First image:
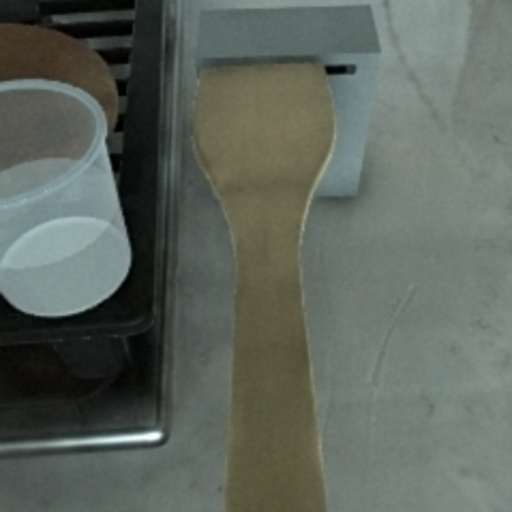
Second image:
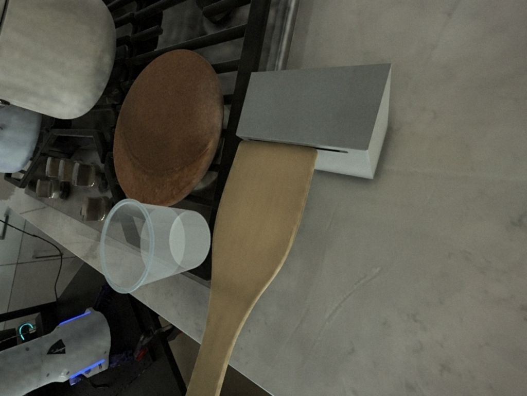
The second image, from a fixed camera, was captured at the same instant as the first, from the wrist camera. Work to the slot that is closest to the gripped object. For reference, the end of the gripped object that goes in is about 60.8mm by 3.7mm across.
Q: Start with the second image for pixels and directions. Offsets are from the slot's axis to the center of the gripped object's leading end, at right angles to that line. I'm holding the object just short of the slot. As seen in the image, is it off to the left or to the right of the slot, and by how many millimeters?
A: To the left, 10.8 mm

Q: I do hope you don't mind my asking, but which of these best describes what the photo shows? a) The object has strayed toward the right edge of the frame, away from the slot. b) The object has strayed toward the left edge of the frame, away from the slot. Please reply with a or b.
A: b

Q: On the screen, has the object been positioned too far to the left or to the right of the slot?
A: It has been positioned too far to the left.

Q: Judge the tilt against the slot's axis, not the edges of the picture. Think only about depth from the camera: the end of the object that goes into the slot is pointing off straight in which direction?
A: Away from the camera

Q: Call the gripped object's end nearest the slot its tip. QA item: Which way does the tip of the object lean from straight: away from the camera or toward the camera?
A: The tip leans 4° away from the camera.

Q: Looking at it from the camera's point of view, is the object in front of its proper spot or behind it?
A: behind

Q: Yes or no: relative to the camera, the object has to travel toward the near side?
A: Yes

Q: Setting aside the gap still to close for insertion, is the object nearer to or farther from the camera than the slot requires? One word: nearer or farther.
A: farther
